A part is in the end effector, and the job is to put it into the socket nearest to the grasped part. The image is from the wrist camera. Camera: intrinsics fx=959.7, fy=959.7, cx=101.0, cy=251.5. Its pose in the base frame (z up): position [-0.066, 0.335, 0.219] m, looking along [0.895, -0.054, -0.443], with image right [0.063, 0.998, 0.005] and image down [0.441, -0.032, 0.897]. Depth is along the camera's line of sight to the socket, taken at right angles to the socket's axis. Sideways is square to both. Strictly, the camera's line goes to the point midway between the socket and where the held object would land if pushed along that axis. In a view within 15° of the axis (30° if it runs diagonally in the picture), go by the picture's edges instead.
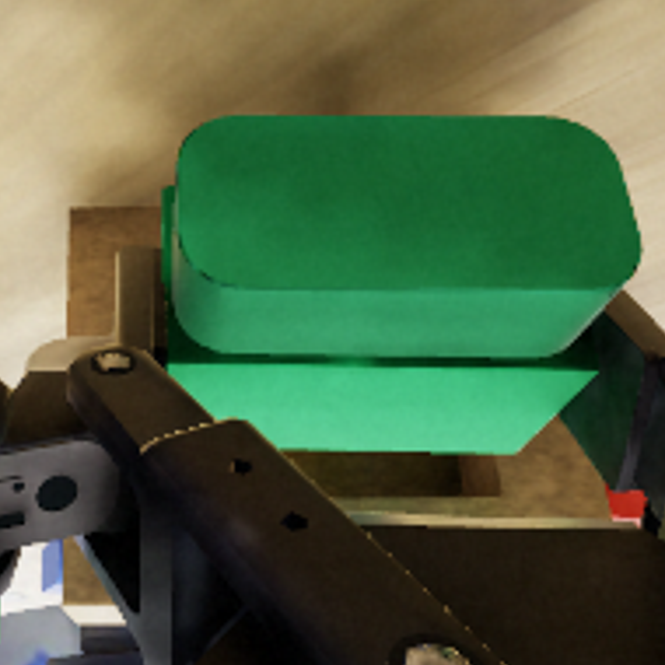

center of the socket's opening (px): (319, 414)
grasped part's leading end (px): (329, 368)
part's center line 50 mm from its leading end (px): (387, 230)
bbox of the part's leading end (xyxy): [158, 291, 518, 454]
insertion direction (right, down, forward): [0.06, 0.44, 0.90]
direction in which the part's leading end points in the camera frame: [0.04, 0.50, 0.87]
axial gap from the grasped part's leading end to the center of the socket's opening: 14.7 mm
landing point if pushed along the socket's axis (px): (318, 392)
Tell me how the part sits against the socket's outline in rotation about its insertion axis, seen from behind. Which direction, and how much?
Clockwise, 2 degrees
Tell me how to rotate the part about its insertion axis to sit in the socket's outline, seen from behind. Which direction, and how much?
Counterclockwise, 2 degrees
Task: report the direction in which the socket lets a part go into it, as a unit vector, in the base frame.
[1.00, 0.00, 0.00]
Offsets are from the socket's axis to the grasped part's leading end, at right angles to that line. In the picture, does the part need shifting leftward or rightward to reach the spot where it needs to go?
It needs shifting rightward.
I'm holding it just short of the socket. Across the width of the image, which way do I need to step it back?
To the right.
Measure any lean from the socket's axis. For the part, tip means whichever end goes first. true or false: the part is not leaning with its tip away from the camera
true
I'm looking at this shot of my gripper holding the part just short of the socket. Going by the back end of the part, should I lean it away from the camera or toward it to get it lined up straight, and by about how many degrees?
Toward the camera, 4°
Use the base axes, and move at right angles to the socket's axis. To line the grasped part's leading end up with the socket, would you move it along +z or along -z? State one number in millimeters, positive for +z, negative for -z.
4.4
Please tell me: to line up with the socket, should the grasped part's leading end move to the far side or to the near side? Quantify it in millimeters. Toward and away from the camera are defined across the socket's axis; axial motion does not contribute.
near side, 4.0 mm
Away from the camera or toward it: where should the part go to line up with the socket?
Toward it
